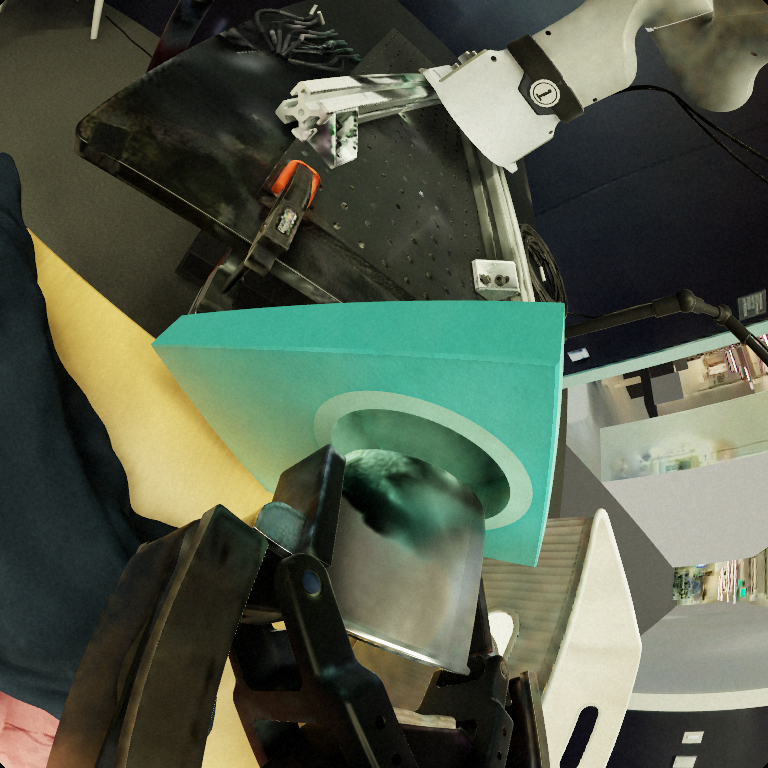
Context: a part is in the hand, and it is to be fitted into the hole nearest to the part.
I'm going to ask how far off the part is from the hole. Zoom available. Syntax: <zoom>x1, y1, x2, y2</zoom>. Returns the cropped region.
<zoom>170, 378, 560, 768</zoom>
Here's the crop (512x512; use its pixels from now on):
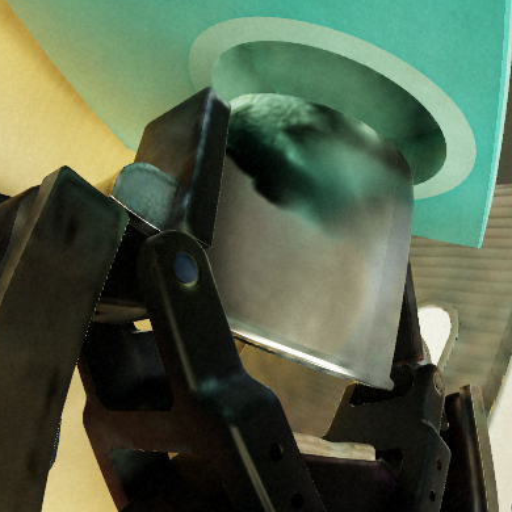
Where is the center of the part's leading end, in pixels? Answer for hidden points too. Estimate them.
[315, 151]
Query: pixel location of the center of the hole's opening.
[323, 127]
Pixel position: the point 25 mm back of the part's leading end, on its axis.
[281, 229]
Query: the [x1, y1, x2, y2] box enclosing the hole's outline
[212, 40, 446, 188]
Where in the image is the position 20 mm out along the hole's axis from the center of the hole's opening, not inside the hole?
[293, 191]
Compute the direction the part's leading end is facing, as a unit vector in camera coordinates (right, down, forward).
[0.38, -0.69, 0.61]
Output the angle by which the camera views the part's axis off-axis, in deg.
66
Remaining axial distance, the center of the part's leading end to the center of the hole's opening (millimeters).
2.9 mm
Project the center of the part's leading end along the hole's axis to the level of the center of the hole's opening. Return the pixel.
[318, 142]
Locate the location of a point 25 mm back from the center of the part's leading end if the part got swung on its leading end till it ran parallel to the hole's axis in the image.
[278, 228]
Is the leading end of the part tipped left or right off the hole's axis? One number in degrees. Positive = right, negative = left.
-1
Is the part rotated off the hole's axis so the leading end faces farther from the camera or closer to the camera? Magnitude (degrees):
0°
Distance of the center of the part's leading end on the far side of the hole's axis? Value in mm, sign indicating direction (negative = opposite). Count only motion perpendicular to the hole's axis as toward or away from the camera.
9.7
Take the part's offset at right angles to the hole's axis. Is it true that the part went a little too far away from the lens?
Yes
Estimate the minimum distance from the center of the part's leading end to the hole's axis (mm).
9.7
